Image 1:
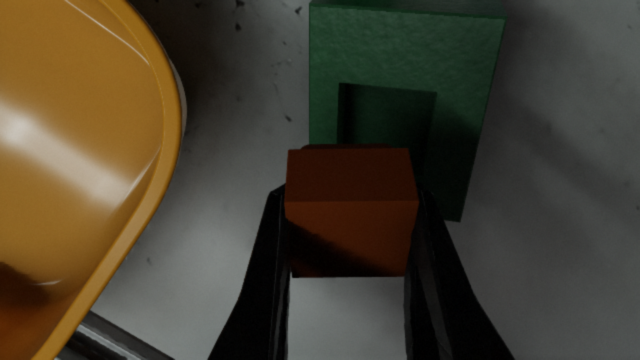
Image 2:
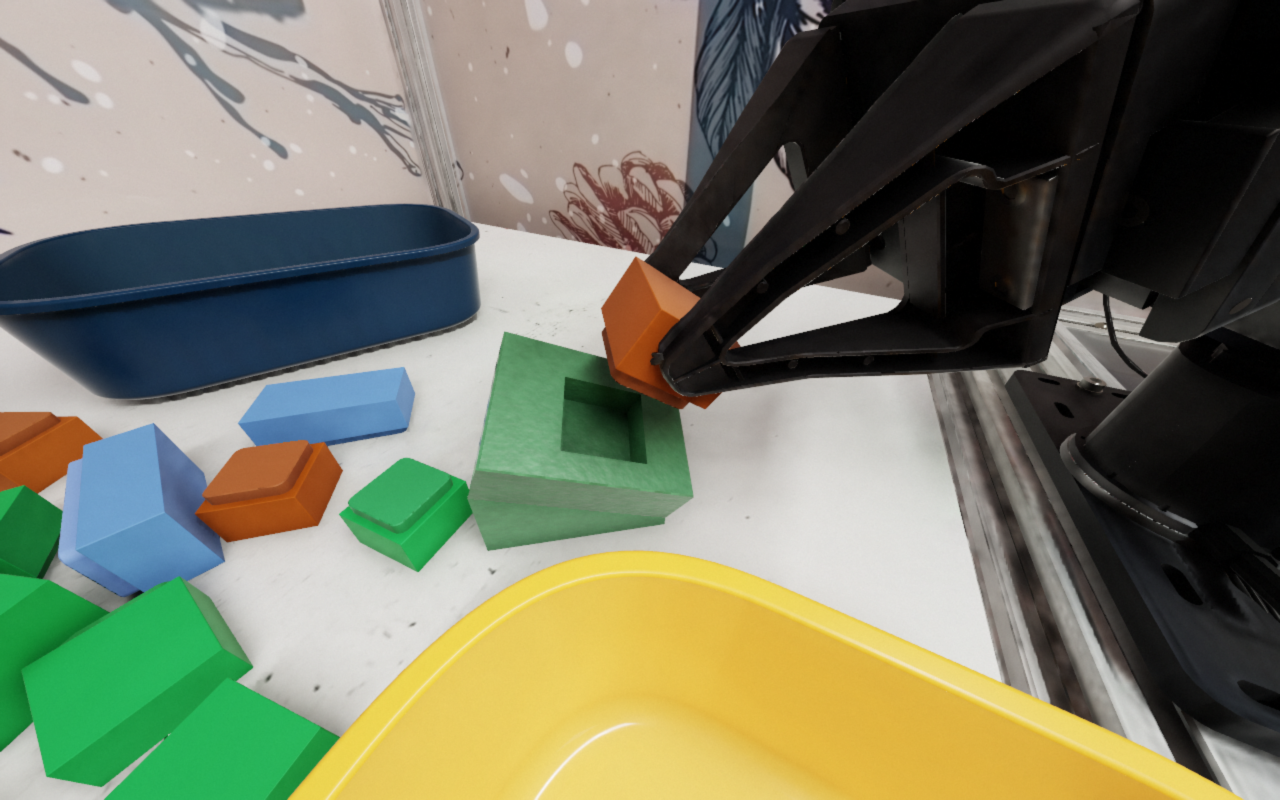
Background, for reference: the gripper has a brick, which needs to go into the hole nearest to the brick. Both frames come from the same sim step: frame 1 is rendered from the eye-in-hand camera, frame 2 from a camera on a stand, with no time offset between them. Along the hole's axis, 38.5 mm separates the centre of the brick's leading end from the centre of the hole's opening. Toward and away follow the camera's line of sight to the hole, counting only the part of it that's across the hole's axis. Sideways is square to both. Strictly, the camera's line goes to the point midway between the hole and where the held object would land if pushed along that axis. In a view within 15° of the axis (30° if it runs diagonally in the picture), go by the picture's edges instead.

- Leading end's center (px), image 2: (641,369)
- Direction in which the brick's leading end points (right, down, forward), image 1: [0.00, -0.71, 0.71]
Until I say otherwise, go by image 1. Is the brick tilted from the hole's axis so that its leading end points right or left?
Left
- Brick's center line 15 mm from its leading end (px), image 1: (348,216)
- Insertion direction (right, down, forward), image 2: [-0.43, 0.56, 0.71]
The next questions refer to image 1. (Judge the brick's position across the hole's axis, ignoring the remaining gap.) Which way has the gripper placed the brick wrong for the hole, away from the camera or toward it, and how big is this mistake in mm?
Toward the camera, 1.8 mm.
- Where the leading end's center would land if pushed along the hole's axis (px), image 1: (364,121)
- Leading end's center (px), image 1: (345,177)
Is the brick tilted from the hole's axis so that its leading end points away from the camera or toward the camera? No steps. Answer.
Toward
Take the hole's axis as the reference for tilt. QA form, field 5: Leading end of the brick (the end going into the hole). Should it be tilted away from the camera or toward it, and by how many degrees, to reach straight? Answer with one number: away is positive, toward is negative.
9.4°
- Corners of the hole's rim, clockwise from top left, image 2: (564,376), (640,394), (647,464), (560,450)
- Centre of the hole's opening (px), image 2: (605,419)
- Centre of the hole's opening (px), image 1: (382,131)
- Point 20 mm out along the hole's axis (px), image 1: (375,158)
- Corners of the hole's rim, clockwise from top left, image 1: (338,82), (437,92), (423,176), (335,164)
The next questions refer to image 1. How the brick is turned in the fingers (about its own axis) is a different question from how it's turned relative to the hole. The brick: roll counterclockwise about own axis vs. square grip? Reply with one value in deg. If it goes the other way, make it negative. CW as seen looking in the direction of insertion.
+0.5
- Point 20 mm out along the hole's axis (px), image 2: (625,389)
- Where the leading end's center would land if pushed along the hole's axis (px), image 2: (597,432)
